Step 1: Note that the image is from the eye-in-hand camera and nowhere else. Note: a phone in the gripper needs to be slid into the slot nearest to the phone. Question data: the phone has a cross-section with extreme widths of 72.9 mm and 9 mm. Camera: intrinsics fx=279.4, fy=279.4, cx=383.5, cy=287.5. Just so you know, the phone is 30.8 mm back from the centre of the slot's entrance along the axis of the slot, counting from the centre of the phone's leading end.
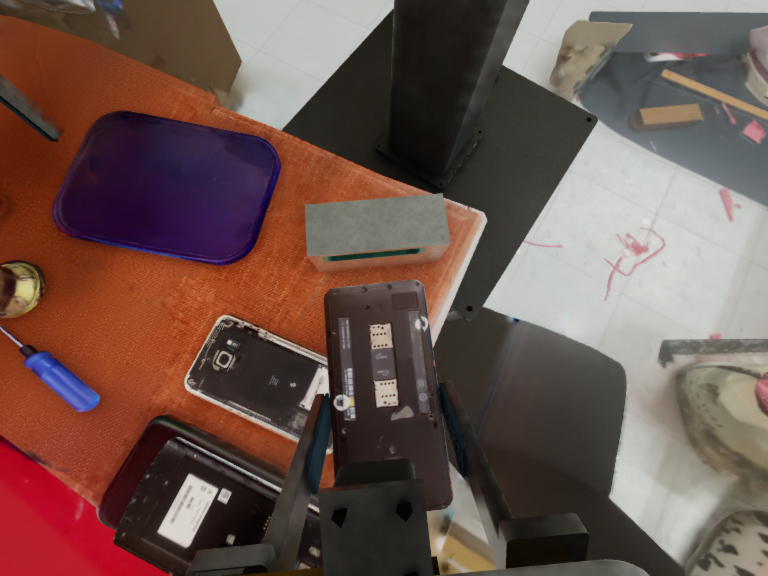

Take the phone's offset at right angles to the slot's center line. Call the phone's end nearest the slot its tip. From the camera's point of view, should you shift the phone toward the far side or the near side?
The far side
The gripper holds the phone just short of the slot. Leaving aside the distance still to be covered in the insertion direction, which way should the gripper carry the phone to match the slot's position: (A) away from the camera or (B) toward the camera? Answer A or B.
A
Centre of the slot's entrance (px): (374, 255)
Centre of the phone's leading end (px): (373, 284)
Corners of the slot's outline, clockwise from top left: (326, 256), (420, 248), (418, 253), (329, 261)
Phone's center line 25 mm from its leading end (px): (376, 318)
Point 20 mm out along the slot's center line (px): (376, 278)
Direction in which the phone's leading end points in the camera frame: [-0.11, -0.97, 0.21]
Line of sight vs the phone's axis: 77.1°
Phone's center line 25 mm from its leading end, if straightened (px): (376, 318)
